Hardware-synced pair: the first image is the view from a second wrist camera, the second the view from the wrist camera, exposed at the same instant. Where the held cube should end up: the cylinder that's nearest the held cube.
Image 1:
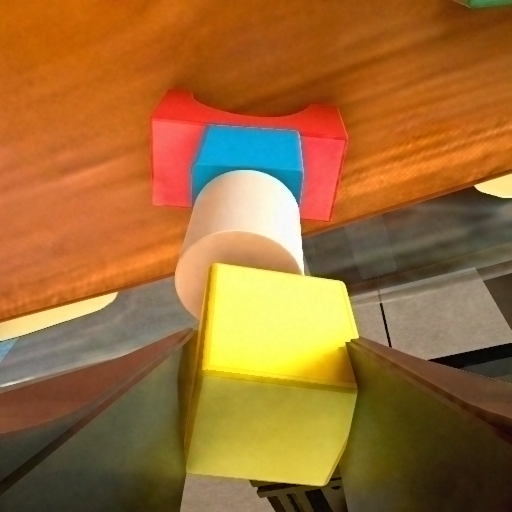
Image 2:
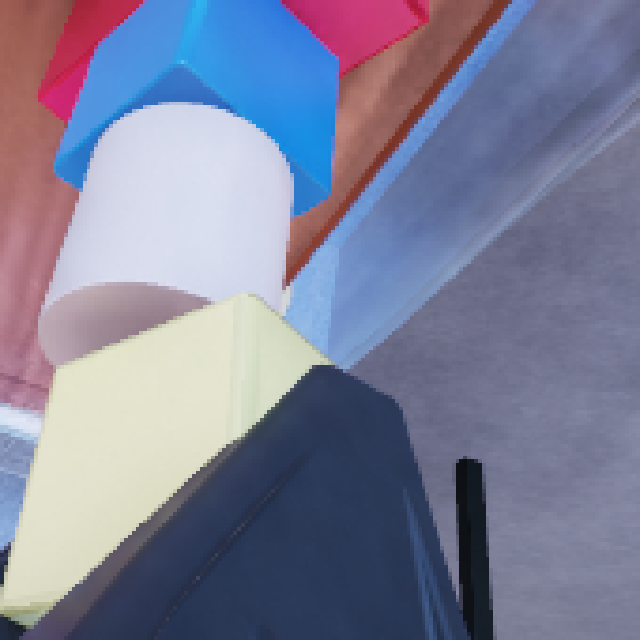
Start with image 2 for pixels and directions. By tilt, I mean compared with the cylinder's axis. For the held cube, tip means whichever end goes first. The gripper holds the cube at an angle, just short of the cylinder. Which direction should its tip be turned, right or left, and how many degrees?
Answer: Right, 3 degrees

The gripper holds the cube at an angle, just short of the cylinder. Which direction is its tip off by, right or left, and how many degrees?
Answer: Left, 3 degrees

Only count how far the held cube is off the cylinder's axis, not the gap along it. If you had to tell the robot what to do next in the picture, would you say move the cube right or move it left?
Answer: I'd say move it left.

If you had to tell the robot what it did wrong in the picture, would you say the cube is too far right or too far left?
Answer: I'd say it's too far right.

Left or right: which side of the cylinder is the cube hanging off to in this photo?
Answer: right
